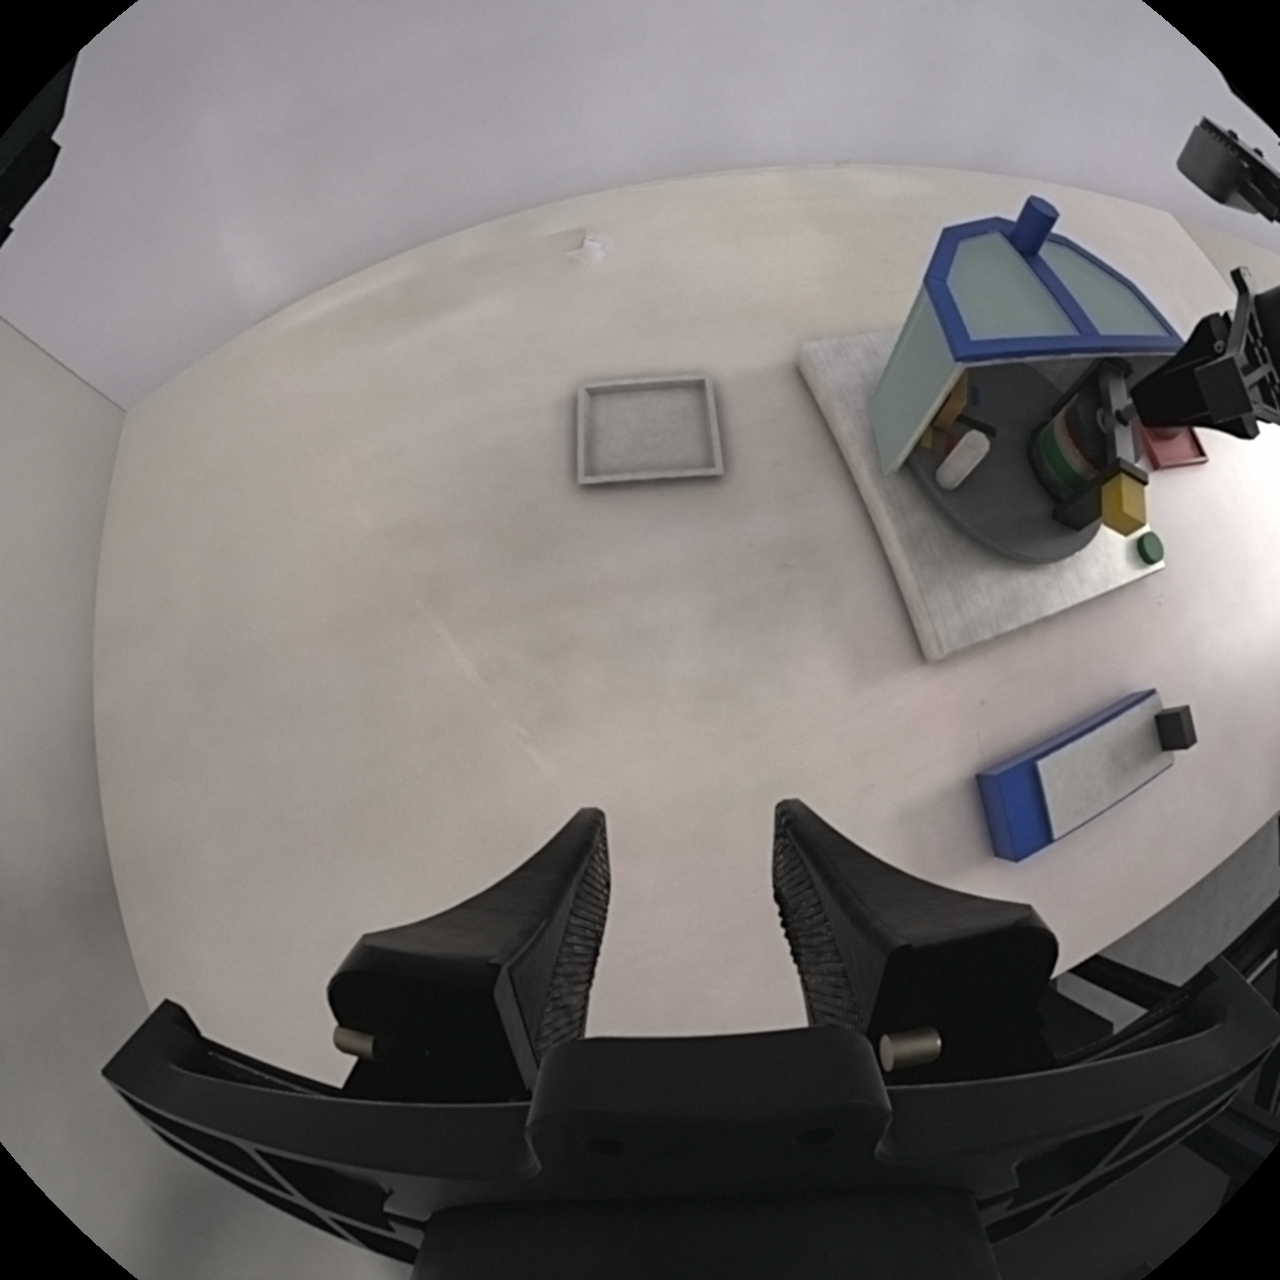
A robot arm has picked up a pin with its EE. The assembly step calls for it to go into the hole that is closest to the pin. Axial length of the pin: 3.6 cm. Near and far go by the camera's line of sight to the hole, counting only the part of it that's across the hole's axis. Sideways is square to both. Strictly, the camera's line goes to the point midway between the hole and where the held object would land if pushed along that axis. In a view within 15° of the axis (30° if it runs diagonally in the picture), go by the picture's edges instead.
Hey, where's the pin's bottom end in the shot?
(1124, 416)

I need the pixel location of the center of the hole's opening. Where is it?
(1121, 417)

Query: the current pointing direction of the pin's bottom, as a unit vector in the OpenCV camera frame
[-0.03, 0.11, 0.99]

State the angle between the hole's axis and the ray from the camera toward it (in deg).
56

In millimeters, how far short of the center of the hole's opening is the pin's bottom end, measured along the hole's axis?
2.3 mm

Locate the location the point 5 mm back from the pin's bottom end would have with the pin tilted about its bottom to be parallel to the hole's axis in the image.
(1129, 411)

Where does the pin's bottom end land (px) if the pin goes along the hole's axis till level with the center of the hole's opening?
(1122, 418)
